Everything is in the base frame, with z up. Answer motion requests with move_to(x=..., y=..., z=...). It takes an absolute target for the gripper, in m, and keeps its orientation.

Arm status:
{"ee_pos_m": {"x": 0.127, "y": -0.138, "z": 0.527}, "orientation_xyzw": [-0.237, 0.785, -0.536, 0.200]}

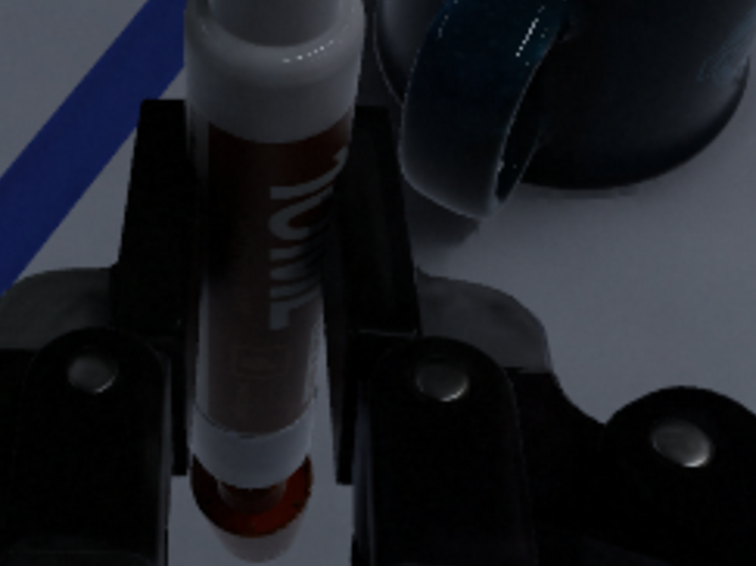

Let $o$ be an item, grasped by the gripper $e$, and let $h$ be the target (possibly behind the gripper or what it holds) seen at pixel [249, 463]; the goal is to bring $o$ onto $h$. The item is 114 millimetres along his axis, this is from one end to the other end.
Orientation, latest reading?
[-0.237, 0.785, -0.536, 0.200]
